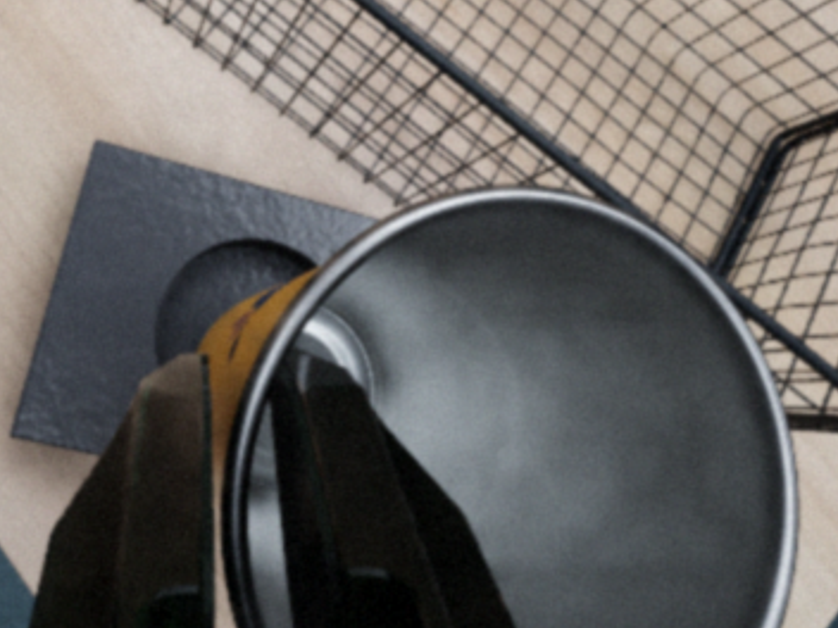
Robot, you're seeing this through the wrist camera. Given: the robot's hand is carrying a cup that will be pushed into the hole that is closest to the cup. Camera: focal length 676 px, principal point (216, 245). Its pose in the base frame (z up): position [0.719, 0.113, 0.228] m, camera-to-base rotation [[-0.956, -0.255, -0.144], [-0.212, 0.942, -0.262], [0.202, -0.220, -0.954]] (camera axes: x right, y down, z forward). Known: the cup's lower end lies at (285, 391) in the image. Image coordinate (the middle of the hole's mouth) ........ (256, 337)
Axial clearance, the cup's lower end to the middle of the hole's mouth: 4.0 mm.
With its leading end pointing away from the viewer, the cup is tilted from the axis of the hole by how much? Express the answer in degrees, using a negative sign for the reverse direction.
2

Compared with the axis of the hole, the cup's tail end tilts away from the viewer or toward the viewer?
toward

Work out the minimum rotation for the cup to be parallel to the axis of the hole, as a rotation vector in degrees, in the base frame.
[8, 2, 0]

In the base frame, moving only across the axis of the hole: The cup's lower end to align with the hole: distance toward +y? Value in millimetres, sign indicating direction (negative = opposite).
-13.9

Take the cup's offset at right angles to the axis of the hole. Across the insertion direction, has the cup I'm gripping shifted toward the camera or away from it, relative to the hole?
It has shifted away from the camera.

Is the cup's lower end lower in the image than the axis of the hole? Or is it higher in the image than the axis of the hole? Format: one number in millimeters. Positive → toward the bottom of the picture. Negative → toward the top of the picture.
17.0

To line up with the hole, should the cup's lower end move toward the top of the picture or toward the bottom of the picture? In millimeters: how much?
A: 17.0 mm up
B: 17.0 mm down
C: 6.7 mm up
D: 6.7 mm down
A

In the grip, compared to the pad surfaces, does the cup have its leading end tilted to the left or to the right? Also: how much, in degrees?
10° left

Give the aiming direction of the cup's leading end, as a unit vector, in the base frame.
[0.03, -0.14, -0.99]

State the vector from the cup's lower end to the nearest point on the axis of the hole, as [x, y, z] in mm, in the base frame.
[10.8, -13.9, 0.0]
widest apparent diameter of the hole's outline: 206 px
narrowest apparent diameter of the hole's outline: 195 px
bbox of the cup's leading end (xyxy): [188, 292, 377, 492]
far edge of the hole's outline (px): (349, 321)
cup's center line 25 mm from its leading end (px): (314, 403)
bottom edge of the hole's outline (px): (276, 441)
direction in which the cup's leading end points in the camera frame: [-0.20, 0.08, 0.98]
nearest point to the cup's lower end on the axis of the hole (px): (259, 336)
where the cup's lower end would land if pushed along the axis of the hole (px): (281, 391)
